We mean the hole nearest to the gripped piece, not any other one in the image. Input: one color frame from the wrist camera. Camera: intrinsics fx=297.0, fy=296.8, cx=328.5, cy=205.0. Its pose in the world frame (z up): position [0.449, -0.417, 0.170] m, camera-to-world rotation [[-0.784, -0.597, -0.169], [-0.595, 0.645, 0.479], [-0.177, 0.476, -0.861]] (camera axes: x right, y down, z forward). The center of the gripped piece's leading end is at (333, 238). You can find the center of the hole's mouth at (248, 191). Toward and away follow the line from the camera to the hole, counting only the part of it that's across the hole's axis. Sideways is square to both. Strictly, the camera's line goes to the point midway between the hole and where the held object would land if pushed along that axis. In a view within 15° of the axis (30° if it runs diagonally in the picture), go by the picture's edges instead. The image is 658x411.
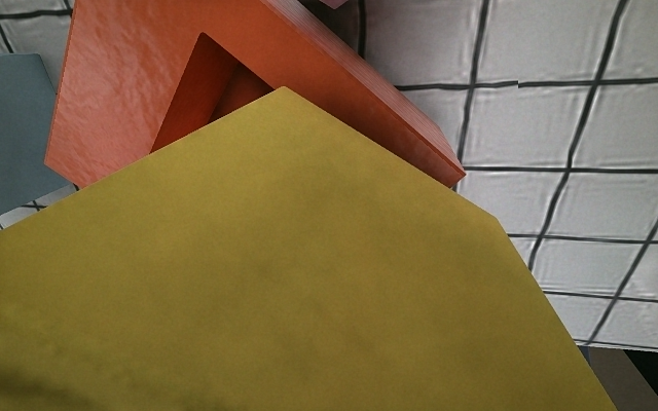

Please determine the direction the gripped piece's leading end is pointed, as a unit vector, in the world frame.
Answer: [0.03, 0.00, -1.00]
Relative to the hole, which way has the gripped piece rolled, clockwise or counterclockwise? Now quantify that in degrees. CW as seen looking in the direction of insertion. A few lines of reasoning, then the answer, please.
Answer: Across its leading end, its midline runs from (238, 184) to (420, 286)
Matched to the hole, that would run from (244, 174) to (411, 293)
So it's rolled about 7° counterclockwise
Final answer: counterclockwise, 7°
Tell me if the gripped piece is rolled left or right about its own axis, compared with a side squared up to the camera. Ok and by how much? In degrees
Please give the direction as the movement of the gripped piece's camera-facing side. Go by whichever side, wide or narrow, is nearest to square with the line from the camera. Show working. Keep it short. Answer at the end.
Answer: Across its leading end, its midline runs from (238, 184) to (420, 286)
Square to the camera, that would run from (232, 212) to (437, 264)
So it's rolled about 19° right
Final answer: right, 19°
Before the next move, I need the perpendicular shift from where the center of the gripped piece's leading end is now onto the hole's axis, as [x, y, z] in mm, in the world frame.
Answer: [31.9, 11.1, 0.0]
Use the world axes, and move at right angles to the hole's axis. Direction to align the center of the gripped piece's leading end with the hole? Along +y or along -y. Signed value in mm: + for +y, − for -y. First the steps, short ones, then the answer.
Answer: Move right ≈ -33.1 mm, along [-0.99, -0.14, 0.00]
Move farther from the camera ≈ 6.5 mm, along [-0.14, 0.99, 0.00]
y: -33.1 × -0.14 + 6.5 × 0.99 = 11.1 mm
Final answer: 11.1
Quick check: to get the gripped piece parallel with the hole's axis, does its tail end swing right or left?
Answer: left
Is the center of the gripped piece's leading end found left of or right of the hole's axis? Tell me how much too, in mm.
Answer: right, 33.1 mm
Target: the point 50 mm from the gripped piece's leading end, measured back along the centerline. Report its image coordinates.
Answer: (295, 393)
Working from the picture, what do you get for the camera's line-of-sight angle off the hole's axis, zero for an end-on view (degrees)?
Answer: 36°
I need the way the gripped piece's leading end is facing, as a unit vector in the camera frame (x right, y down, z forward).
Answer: [0.16, -0.49, 0.85]
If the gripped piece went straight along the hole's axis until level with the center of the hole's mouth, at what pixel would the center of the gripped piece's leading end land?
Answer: (337, 224)
